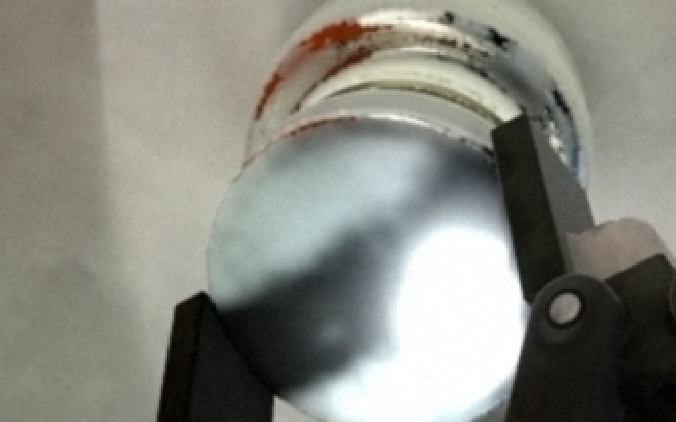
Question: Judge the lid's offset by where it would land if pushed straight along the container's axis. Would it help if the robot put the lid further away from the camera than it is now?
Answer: Yes
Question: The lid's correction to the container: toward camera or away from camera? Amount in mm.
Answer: Away from camera, 2 mm.
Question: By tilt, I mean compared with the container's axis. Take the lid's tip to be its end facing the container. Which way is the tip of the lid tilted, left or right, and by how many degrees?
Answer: Right, 2 degrees
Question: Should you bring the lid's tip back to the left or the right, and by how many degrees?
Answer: The left, 2°
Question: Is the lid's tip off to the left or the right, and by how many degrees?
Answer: The right, 2°
